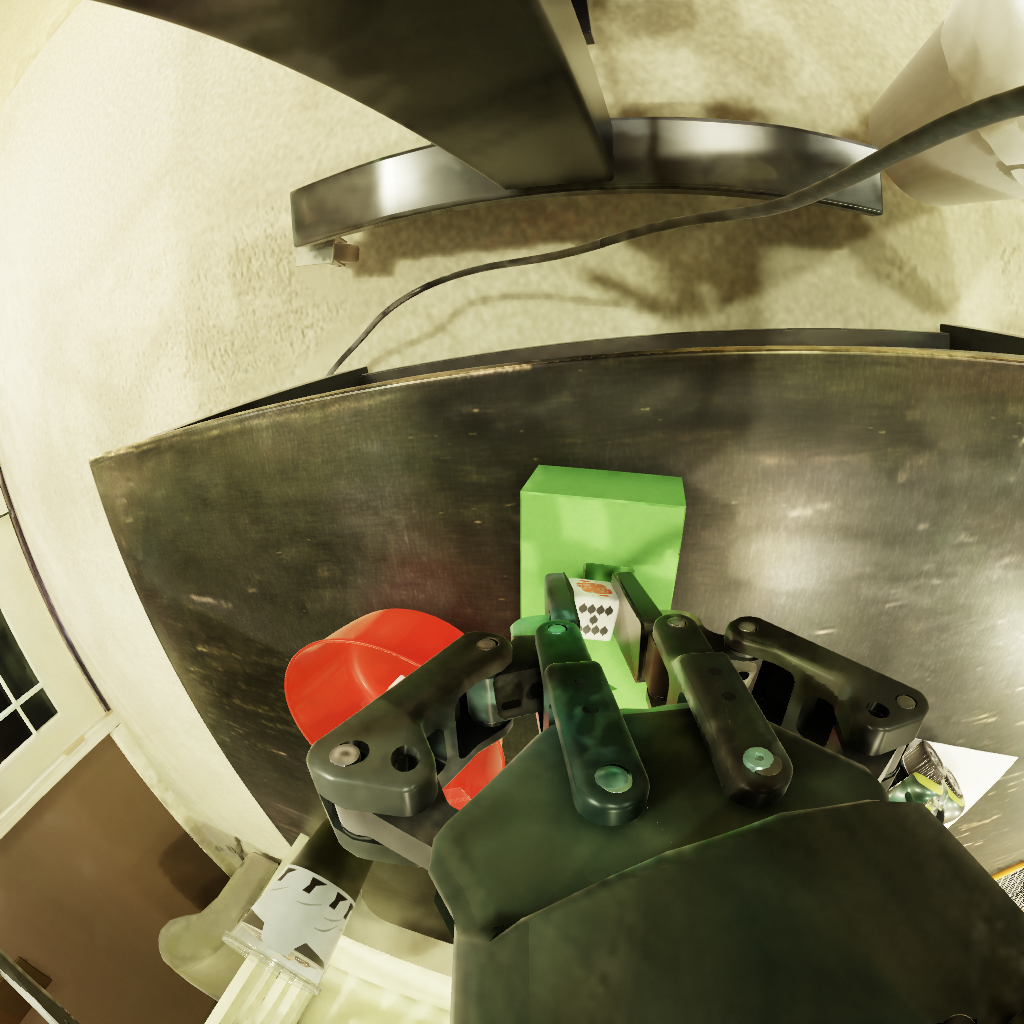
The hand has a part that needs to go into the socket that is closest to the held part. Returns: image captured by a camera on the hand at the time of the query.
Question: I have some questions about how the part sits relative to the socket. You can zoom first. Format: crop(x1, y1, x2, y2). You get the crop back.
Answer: crop(520, 510, 670, 660)
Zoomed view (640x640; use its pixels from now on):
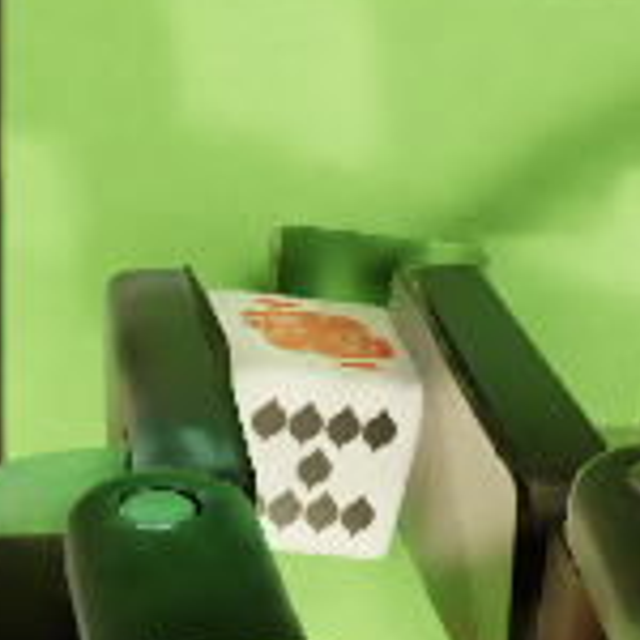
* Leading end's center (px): x=279, y=379
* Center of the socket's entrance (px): x=370, y=329
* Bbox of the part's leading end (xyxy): [168, 282, 390, 471]
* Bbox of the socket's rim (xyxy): [256, 222, 490, 430]
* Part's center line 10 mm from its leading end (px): x=299, y=434
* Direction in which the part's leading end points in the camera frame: [-0.03, -0.27, 0.96]
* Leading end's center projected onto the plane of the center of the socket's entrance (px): x=287, y=345
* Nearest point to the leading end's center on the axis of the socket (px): x=363, y=363

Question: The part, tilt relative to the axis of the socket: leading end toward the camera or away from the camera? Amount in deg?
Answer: 10° away

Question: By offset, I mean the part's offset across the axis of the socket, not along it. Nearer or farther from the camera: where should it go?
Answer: nearer

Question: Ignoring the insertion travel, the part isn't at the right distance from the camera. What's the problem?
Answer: It's too far from the camera.

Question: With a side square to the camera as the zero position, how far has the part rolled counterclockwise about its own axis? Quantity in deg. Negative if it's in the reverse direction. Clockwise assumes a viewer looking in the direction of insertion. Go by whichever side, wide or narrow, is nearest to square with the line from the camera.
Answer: -29

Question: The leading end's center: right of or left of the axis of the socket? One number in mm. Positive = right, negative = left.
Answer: -6.6

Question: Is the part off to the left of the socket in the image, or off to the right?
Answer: It's off to the left.

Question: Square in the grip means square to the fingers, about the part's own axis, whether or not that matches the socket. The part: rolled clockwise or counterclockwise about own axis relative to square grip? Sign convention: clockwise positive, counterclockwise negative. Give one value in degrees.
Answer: 8

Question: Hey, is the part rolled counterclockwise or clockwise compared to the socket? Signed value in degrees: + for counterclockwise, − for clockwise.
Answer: -8
